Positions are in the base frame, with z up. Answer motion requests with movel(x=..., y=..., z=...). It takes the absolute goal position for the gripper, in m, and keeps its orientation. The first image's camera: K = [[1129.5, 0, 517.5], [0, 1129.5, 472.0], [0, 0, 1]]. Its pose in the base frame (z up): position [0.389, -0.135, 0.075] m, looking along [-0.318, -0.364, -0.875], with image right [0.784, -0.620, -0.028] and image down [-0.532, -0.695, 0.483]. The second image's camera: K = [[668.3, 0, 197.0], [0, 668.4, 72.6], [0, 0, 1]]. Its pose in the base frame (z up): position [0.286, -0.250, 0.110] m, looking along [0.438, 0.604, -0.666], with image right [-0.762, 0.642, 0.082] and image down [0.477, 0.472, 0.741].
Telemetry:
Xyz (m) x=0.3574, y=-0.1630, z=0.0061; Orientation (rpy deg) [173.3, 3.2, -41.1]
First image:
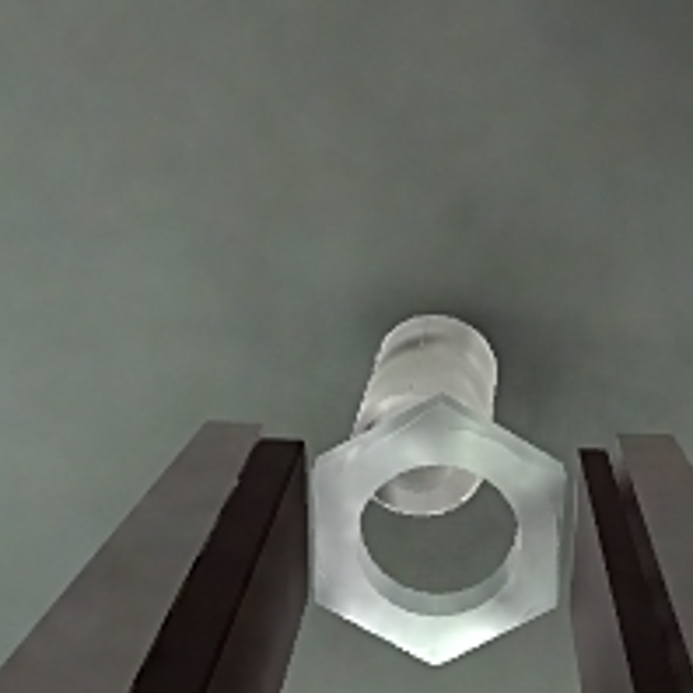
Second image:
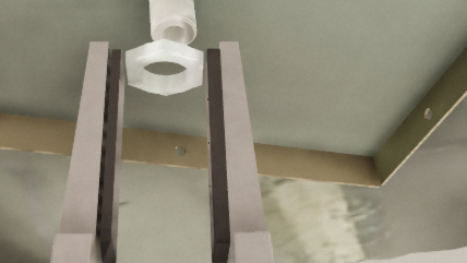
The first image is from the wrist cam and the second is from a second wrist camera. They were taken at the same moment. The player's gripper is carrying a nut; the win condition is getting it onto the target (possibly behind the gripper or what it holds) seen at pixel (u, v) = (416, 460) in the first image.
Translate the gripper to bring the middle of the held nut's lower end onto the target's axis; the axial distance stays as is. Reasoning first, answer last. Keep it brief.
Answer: Now at x=0.3574, y=-0.1630, z=0.0061
Move by x=-0.0019, y=0.0018, z=0.0000
x: 0.3574 - 0.0019 = 0.3555
y: -0.1630 + 0.0018 = -0.1612
z: 0.0061 + 0.0000 = 0.0061
Final answer: movel(x=0.3555, y=-0.1612, z=0.0061)
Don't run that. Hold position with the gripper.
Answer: movel(x=0.3574, y=-0.1630, z=0.0061)
